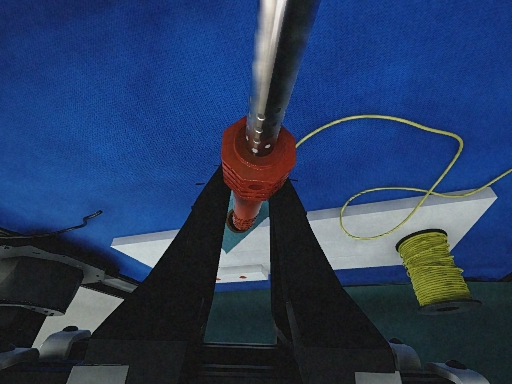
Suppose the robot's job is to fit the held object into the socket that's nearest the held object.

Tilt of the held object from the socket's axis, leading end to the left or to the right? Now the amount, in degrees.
2° left
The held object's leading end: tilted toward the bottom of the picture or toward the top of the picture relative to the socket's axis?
down
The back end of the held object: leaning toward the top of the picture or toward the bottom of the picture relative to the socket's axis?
up
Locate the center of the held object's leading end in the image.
(243, 219)
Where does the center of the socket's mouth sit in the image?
(239, 219)
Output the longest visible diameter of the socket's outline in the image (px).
22
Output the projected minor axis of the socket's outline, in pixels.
22
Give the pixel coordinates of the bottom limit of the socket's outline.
(239, 230)
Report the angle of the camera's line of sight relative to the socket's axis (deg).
4
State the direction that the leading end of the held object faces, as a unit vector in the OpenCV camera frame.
[-0.10, 0.34, 0.94]
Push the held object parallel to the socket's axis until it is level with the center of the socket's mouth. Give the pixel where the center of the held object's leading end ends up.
(243, 220)
